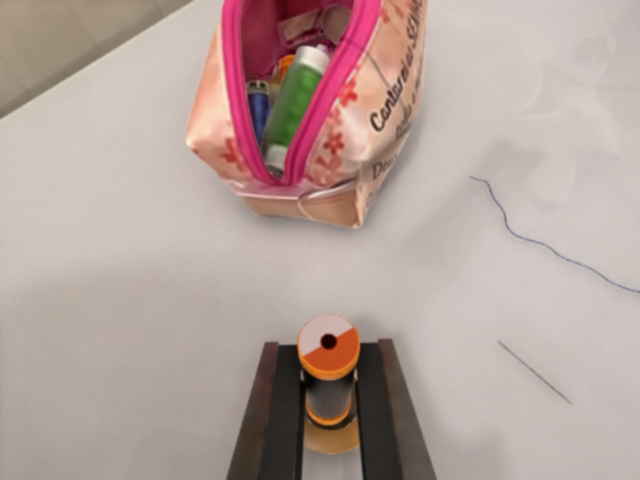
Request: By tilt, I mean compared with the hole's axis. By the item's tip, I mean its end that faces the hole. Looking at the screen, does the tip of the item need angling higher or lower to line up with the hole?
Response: Higher
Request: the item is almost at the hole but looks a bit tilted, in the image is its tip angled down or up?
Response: its tip is angled down.
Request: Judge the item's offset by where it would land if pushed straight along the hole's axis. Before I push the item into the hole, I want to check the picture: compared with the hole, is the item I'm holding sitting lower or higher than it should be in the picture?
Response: lower
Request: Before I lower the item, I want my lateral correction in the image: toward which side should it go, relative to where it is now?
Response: The right.
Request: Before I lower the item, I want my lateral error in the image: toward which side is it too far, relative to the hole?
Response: The left.
